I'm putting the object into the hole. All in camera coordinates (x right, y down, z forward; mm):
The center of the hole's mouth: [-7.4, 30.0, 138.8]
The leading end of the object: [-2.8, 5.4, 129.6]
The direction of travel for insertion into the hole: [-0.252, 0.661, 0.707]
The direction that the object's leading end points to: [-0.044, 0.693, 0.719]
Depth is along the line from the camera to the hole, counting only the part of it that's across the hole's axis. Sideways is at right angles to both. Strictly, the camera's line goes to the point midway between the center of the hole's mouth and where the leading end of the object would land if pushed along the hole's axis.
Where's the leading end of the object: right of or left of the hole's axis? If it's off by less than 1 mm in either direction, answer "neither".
Left

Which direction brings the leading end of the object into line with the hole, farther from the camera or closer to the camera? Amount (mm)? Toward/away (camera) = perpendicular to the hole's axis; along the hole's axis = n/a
10.8 mm closer

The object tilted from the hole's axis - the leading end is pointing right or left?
Right
